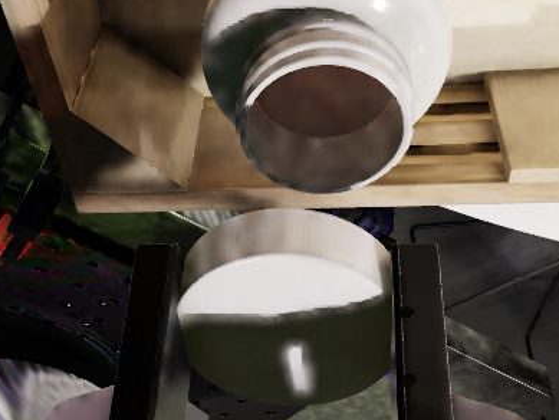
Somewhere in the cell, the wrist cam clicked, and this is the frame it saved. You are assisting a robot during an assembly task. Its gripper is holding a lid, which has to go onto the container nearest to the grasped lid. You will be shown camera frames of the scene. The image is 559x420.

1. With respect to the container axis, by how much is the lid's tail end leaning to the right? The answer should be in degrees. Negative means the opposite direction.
-1
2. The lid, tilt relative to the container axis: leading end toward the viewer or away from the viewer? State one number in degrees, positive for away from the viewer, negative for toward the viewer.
4
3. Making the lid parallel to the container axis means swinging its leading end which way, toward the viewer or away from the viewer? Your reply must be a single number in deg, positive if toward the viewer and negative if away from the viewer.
4
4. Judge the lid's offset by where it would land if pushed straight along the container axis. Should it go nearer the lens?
Yes
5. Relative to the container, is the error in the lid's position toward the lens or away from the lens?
Away from the lens
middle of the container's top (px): (324, 132)
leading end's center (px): (289, 291)
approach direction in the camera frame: [0.09, -0.73, 0.67]
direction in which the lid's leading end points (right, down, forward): [0.11, -0.68, 0.73]
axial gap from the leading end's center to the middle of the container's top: 34.3 mm
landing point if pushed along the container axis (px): (294, 166)
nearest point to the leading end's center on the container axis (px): (324, 258)
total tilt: 5°
